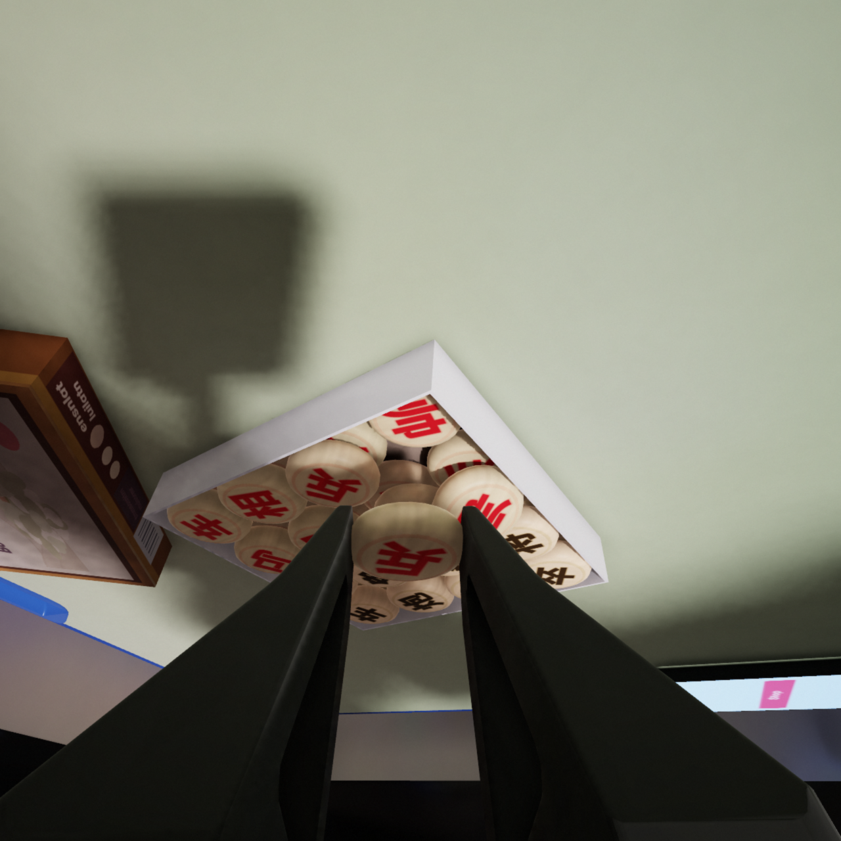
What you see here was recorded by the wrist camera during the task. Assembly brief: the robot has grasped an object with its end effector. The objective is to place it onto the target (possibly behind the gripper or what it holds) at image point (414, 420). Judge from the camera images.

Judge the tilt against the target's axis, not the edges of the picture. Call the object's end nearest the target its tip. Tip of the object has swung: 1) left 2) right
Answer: 1

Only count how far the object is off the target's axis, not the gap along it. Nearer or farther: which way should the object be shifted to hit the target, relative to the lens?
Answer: Nearer

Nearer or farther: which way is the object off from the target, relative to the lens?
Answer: Farther

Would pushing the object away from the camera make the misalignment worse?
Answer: Yes
